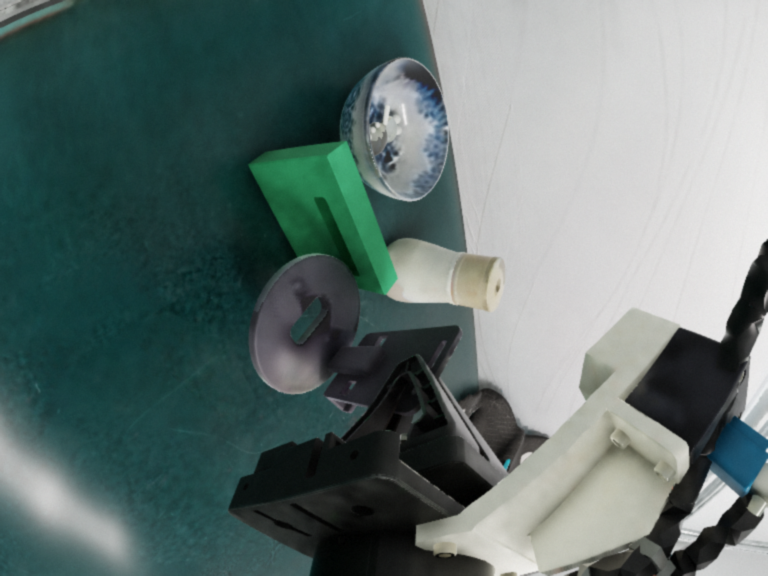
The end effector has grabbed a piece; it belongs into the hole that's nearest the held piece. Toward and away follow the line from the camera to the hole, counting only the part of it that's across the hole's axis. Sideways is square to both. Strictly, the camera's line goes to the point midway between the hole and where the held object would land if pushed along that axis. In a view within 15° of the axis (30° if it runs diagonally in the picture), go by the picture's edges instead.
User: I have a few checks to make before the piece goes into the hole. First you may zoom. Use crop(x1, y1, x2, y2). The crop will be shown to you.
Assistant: crop(150, 90, 490, 430)
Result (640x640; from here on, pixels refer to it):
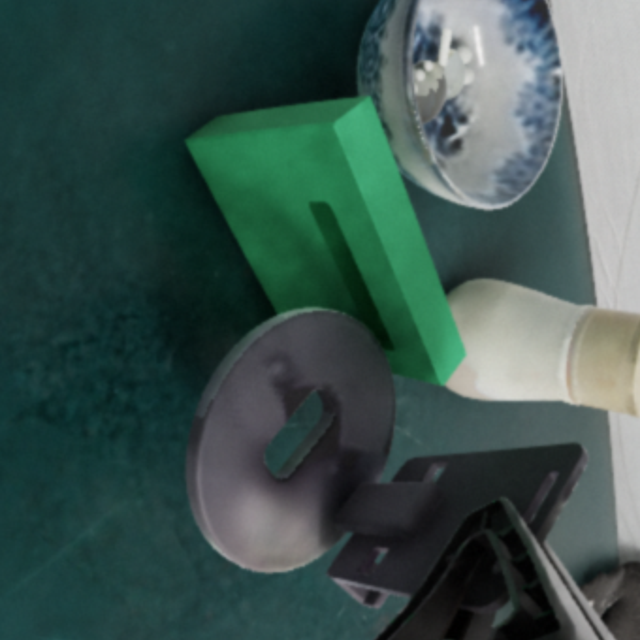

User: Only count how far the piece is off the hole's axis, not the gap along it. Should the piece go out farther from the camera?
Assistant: No

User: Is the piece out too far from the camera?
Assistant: Yes

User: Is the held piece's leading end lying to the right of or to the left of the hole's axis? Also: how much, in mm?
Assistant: right, 22.2 mm

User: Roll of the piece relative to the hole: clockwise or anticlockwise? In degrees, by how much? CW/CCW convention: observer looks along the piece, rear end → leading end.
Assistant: clockwise, 1.3 degrees
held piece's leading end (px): (379, 350)
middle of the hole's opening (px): (353, 281)
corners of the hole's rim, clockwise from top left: (306, 201), (328, 201), (396, 352), (375, 347)
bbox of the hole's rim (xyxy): [306, 201, 396, 352]
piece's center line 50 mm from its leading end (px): (292, 458)
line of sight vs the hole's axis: 57.5 degrees
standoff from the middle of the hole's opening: 3.9 mm
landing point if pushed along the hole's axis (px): (385, 343)
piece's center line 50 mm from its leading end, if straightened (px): (291, 457)
